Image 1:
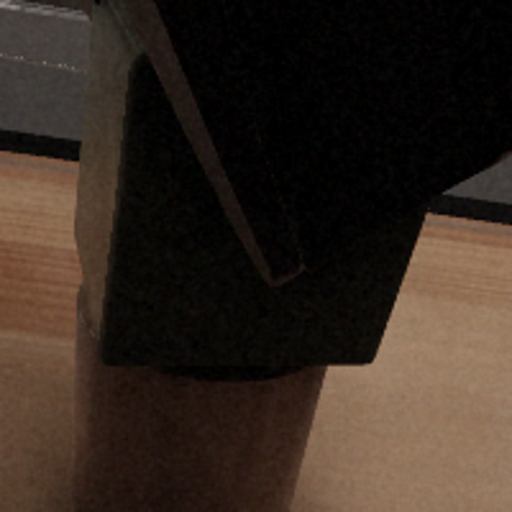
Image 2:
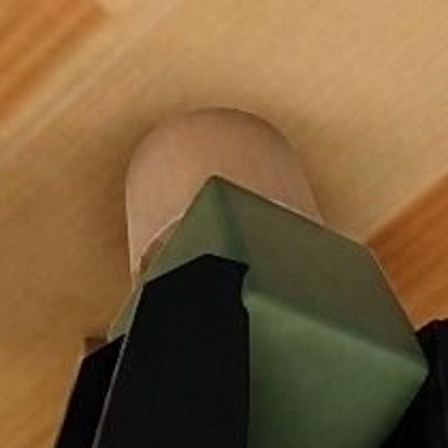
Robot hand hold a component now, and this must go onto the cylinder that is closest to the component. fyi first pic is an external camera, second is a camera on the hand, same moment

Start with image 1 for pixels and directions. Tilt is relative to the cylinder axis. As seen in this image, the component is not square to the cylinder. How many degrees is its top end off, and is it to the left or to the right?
2 degrees, to the right
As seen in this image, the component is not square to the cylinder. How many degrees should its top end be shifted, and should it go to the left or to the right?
2 degrees, to the left
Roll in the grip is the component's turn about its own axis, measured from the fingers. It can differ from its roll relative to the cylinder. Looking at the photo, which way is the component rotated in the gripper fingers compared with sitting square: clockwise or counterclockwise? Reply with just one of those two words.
clockwise
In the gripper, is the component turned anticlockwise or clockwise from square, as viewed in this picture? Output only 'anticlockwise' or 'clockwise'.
clockwise
